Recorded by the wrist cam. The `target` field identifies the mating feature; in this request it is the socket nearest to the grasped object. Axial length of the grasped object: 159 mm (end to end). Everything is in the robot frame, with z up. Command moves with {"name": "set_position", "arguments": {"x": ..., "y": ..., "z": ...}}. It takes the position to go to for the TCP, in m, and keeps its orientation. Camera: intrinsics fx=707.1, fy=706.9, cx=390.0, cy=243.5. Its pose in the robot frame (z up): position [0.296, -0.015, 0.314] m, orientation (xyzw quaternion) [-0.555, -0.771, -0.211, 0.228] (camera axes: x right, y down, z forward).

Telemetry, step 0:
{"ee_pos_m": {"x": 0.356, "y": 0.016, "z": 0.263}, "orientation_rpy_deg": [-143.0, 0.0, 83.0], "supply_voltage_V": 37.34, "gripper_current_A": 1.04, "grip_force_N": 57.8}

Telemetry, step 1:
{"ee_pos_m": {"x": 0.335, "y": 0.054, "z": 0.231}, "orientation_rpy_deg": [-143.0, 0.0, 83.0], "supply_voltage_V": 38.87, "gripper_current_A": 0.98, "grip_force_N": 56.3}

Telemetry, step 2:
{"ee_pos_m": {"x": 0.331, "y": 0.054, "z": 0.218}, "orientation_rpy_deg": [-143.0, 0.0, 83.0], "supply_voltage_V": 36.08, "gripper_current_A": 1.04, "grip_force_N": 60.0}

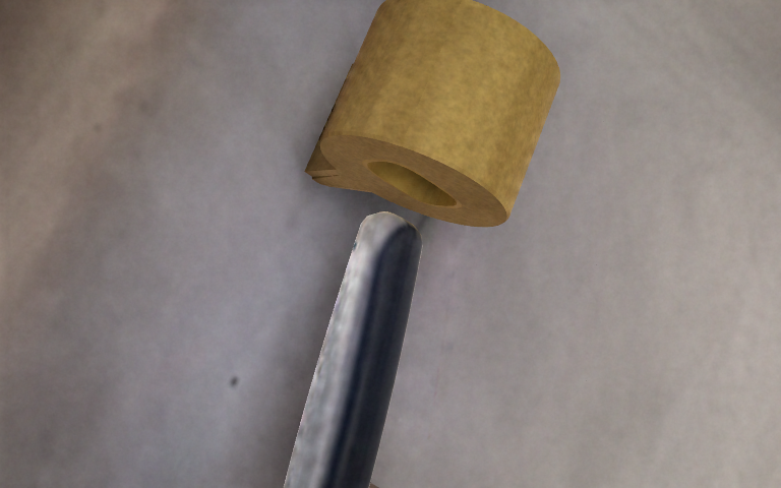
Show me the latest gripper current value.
1.04 A

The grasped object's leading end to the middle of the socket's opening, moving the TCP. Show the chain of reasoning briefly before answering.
Now at {"x": 0.331, "y": 0.054, "z": 0.218}
Move by {"x": -0.006, "y": -0.001, "z": 0.003}
x: 0.331 - 0.006 = 0.325
y: 0.054 - 0.001 = 0.053
z: 0.218 + 0.003 = 0.221
Answer: {"name": "set_position", "arguments": {"x": 0.325, "y": 0.053, "z": 0.221}}

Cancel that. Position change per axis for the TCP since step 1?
{"x": -0.004, "y": 0.000, "z": -0.013}
